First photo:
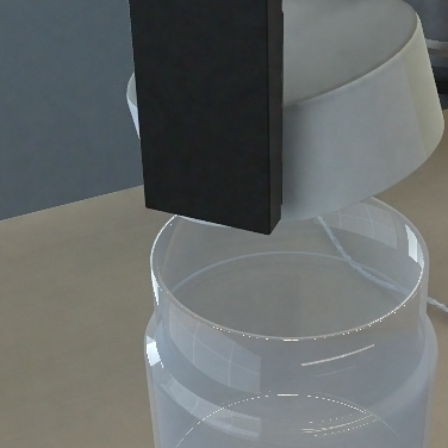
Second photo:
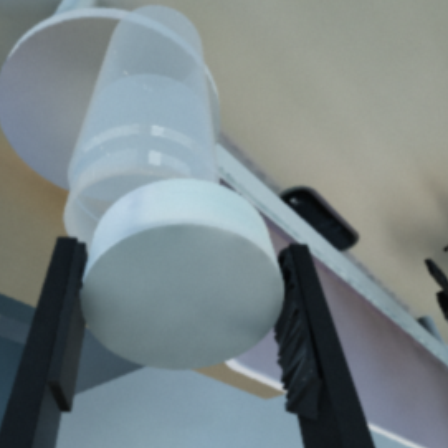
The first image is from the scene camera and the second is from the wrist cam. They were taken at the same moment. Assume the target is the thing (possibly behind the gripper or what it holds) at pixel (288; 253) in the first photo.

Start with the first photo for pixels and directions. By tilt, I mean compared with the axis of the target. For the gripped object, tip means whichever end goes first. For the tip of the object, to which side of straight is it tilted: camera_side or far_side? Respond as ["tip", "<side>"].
["tip", "camera_side"]
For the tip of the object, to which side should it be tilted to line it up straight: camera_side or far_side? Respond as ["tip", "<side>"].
["tip", "far_side"]
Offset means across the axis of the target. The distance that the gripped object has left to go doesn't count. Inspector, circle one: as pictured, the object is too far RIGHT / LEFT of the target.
Right
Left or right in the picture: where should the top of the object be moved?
Right
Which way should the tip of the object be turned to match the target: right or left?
Left
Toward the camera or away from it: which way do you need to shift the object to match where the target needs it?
Toward
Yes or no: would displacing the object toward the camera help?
Yes
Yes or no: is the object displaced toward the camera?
No
